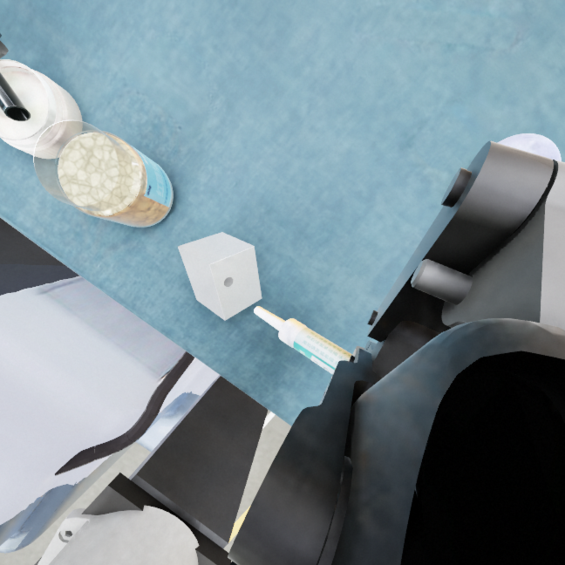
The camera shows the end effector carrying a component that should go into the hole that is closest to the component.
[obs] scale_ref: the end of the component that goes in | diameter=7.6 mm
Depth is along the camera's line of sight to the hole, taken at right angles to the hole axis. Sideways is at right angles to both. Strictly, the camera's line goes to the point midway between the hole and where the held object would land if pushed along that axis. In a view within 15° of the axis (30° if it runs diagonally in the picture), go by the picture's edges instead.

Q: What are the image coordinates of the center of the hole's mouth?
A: (228, 282)
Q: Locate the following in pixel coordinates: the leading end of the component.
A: (257, 309)
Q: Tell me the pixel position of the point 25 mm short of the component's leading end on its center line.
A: (281, 325)
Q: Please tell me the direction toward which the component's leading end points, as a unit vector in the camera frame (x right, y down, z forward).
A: [-0.78, -0.39, 0.50]
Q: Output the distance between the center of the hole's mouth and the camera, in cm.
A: 19.9 cm
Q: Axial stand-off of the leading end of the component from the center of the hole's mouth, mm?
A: 39 mm
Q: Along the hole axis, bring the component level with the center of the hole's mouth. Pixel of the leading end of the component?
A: (224, 289)
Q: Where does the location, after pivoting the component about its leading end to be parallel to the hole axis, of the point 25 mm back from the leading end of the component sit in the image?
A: (282, 325)
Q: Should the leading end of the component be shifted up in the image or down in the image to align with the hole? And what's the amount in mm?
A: 7 mm up
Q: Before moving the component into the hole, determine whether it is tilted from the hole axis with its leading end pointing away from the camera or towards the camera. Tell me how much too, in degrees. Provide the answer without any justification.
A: 1° away
